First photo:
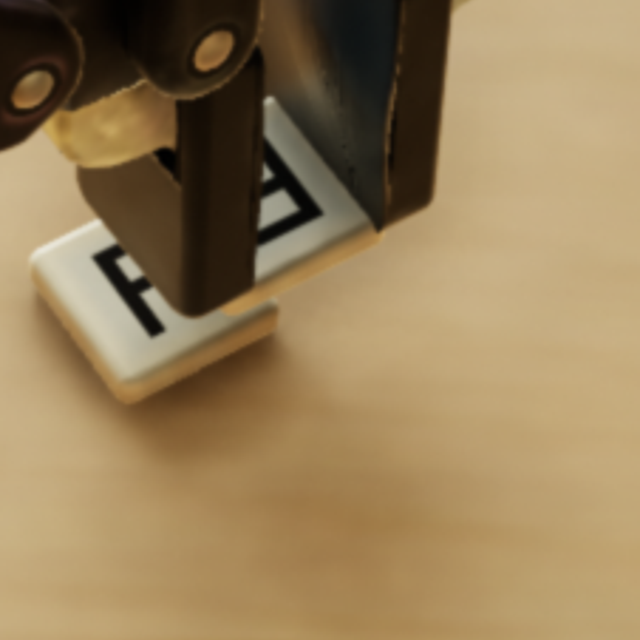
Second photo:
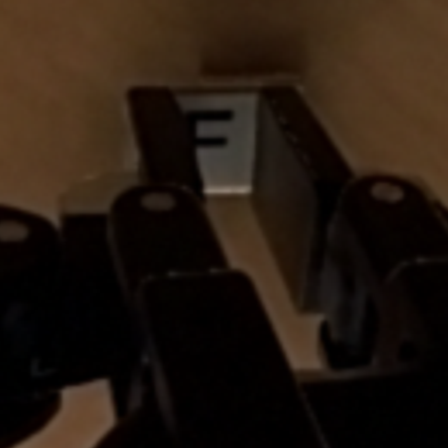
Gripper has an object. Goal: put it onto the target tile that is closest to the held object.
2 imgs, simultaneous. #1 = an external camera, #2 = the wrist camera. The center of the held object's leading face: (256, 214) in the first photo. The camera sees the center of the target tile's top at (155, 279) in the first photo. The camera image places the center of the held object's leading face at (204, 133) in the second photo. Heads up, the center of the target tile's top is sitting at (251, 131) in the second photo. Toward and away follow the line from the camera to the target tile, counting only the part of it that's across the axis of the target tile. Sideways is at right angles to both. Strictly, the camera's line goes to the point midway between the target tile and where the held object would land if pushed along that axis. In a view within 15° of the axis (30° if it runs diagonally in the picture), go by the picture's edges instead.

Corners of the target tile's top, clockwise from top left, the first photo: (23, 251), (183, 171), (287, 307), (125, 391)
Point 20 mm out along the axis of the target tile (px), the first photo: (165, 162)
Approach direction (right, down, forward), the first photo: [-0.05, 0.53, 0.84]
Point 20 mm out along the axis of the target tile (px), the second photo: (279, 174)
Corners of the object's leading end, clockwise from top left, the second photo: (151, 81), (262, 80), (255, 183), (147, 186)
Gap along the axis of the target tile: 7 mm
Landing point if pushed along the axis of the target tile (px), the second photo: (197, 119)
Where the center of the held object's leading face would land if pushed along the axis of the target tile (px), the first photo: (251, 254)
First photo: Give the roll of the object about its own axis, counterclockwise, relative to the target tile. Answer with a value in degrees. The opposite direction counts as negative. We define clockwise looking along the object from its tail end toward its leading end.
-1
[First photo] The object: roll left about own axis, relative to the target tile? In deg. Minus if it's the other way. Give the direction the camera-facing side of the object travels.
+1
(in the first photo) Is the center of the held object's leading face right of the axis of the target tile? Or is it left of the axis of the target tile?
Right
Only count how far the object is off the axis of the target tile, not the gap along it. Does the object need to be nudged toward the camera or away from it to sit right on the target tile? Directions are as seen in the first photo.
Toward it
